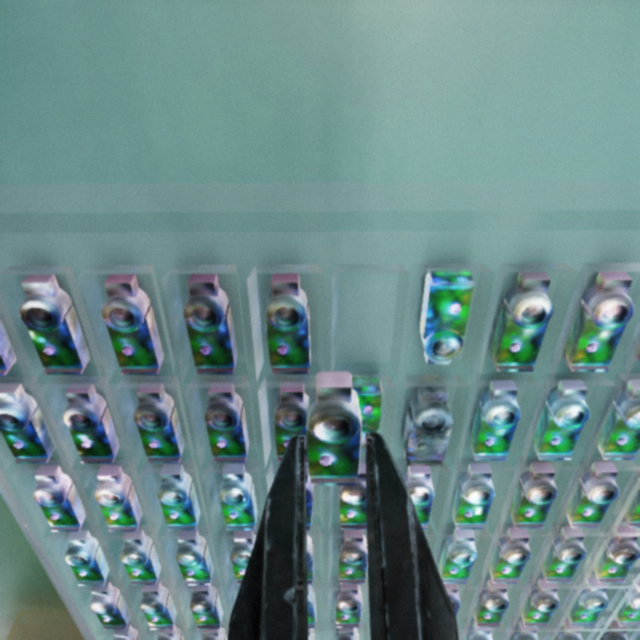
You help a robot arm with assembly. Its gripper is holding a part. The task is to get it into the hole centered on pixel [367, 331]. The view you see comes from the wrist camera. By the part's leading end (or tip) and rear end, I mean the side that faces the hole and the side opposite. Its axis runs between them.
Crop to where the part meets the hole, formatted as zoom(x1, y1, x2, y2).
zoom(200, 180, 540, 520)
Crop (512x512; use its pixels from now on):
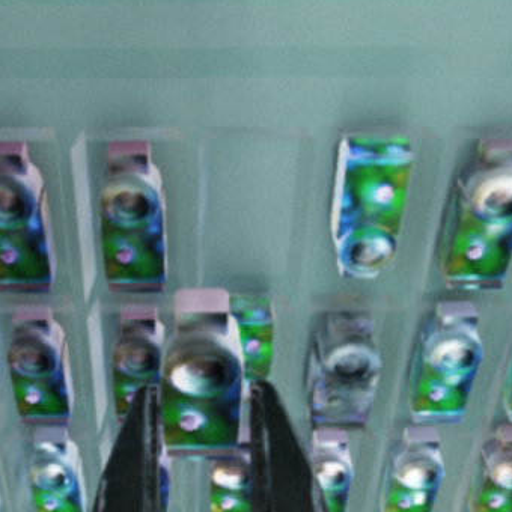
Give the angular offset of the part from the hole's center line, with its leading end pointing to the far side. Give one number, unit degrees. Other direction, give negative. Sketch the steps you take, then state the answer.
If it were straight, the part would be seen about 46° from end-on
It's seen about 49° from end-on
Its rear end leans 49 - 46 = 3° to the far side, so its leading end points to the near side
Answer: -3
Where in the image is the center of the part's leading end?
(200, 358)
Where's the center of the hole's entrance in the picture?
(252, 228)
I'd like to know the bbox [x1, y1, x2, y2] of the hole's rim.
[197, 139, 316, 304]
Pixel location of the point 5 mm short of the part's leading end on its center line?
(201, 382)
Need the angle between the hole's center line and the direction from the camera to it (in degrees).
38°
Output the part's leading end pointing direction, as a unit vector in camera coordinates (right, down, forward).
[-0.01, -0.62, 0.79]
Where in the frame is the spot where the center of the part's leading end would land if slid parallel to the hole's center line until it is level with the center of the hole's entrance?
(196, 228)
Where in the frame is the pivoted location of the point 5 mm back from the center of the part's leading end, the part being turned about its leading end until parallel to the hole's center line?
(201, 381)
